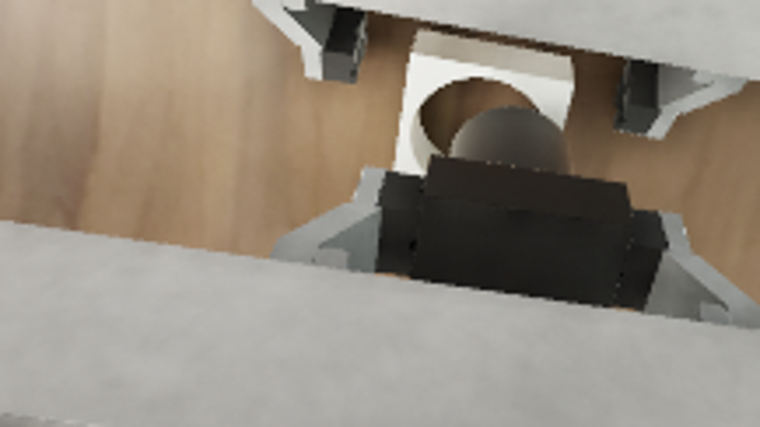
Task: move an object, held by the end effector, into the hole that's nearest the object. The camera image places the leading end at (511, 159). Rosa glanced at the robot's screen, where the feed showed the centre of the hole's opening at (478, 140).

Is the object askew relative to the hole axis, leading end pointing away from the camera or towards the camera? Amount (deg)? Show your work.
If it were straight, the object would be seen about 30° from end-on
It's seen about 31° from end-on
Its rear end leans 31 - 30 = 1° away from the camera, so its leading end points towards the camera
So: Towards, 1°

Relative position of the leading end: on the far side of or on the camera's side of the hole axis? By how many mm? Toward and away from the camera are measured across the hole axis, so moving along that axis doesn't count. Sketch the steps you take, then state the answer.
Leading end at (511, 159), hole at (478, 140)
Gap along the axis ≈ 3.3 mm
Pushed straight in, it lands at (511, 153)
Its miss has a component of 10.9 px away from the camera
Scale that way ≈ 2.92 px/mm
Offset = 10.9 / 2.92 = 3.7 mm
So: Far side, 3.7 mm

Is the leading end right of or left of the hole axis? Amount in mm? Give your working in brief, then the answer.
Leading end at (511, 159), hole at (478, 140)
Gap along the axis ≈ 3.3 mm
Pushed straight in, it lands at (511, 153)
Its miss has a component of 33.1 px right
Scale that way ≈ 3.34 px/mm
Offset = 33.1 / 3.34 = 9.9 mm
So: Right, 9.9 mm
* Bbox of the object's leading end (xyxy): [450, 105, 571, 208]
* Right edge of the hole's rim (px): (547, 145)
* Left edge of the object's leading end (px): (450, 154)
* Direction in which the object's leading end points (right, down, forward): [0.03, -0.50, 0.86]
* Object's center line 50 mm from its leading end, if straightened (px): (507, 262)
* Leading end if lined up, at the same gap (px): (478, 145)
